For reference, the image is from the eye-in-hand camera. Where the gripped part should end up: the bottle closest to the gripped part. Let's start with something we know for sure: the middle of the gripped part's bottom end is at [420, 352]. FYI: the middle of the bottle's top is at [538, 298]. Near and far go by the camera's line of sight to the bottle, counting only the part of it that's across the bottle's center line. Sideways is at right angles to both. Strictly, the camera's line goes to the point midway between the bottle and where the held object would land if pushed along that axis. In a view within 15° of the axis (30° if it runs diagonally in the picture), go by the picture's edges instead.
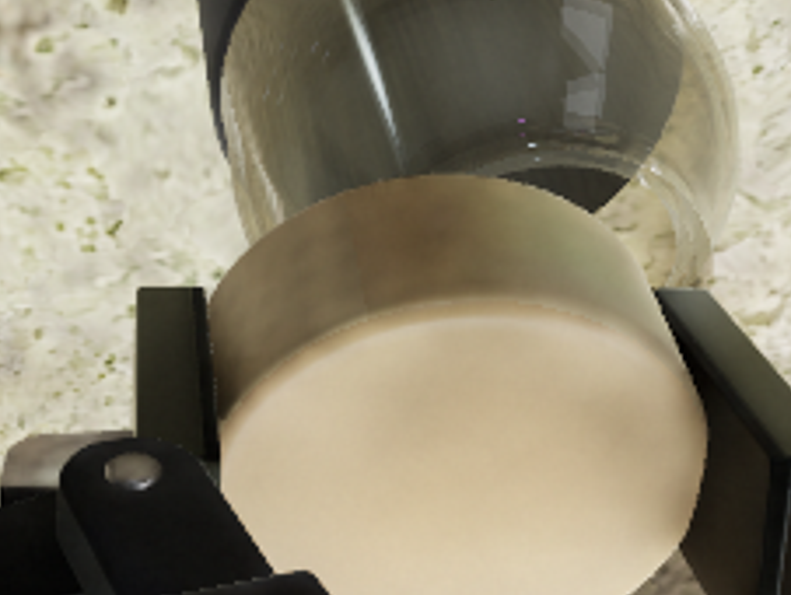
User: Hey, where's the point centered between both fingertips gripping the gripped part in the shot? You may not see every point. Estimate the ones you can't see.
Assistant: [411, 359]
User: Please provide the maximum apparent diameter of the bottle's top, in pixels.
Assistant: 357 px
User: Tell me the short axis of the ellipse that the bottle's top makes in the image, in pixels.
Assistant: 273 px
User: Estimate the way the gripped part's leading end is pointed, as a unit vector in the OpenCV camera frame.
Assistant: [-0.02, -0.52, 0.86]
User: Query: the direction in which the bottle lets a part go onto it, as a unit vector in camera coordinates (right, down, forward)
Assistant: [-0.04, -0.48, 0.87]
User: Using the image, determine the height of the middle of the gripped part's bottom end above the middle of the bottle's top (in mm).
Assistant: 12.4 mm
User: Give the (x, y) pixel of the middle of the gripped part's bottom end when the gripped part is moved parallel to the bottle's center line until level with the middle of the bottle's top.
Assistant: [400, 283]
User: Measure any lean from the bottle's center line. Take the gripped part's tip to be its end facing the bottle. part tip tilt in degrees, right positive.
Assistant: 2
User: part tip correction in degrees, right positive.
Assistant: -2
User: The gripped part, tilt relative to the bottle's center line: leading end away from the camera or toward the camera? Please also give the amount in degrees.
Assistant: Toward, 1°
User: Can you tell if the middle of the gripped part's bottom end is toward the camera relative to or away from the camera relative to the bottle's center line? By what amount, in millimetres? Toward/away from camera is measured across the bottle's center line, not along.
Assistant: Toward, 8.4 mm
